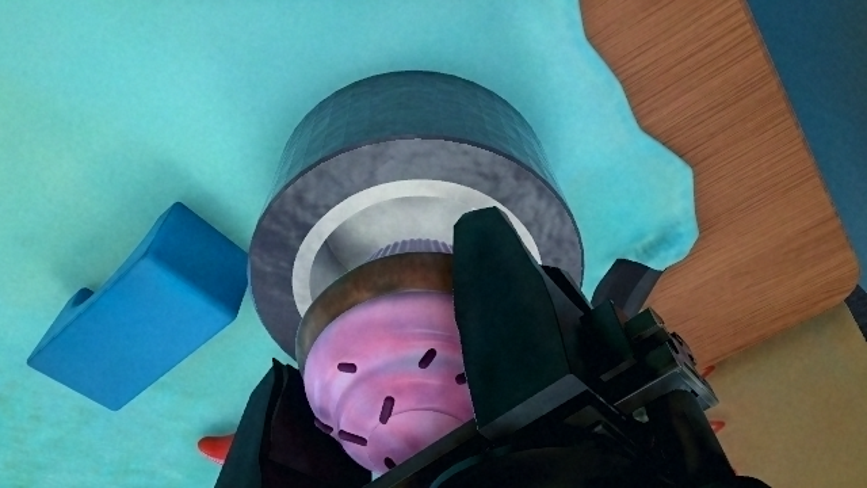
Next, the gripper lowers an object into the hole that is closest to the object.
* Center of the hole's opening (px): (418, 289)
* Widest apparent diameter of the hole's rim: 217 px
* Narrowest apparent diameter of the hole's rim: 168 px
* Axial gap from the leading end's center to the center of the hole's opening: 2.9 mm
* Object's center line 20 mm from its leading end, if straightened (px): (421, 347)
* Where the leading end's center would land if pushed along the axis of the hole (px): (418, 280)
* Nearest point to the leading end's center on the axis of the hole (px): (418, 296)
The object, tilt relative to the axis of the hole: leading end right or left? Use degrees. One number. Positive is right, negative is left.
1
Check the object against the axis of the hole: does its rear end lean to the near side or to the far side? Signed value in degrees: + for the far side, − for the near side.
-1
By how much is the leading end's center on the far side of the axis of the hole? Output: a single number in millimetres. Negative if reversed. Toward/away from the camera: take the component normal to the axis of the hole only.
-2.8
